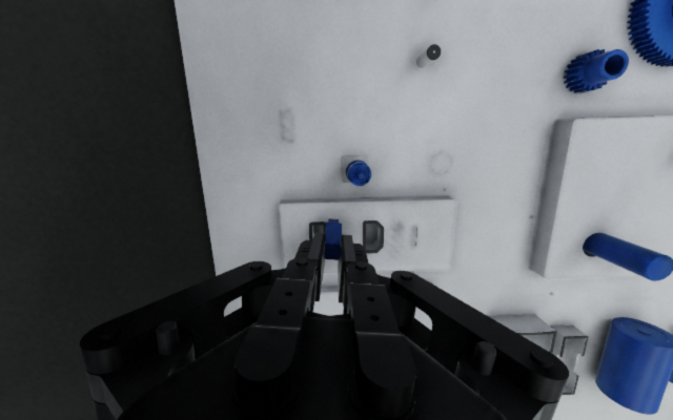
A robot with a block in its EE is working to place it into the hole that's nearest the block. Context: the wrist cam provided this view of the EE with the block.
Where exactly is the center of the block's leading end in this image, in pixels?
(332, 231)
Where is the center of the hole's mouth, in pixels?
(318, 238)
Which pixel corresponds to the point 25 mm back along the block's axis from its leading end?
(332, 250)
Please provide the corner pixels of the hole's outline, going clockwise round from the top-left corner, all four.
(312, 225), (323, 224), (324, 252), (313, 252)
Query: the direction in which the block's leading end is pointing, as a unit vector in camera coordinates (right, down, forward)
[-0.01, -0.33, 0.94]
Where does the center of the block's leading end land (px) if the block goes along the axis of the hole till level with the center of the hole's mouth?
(332, 228)
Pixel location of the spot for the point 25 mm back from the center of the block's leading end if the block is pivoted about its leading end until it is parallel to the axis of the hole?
(333, 246)
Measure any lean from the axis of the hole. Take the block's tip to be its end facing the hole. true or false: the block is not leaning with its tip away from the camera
true
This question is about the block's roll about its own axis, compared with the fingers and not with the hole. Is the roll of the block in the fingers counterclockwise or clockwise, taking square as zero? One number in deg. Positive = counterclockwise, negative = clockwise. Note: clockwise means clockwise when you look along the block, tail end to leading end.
-1
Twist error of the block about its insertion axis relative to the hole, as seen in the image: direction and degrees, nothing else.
clockwise 6°
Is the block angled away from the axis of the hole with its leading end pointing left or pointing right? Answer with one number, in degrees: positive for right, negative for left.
0
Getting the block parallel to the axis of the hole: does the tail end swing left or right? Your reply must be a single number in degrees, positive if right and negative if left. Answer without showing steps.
0
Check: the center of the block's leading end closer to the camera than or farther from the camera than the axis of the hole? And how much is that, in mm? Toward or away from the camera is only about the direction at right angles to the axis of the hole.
closer, 7.7 mm
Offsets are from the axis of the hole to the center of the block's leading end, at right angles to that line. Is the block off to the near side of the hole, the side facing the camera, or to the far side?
near
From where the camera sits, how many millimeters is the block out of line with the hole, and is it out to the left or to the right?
9.2 mm, to the right
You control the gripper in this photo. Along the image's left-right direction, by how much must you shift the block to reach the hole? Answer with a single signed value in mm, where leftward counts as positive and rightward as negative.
+9.2 mm
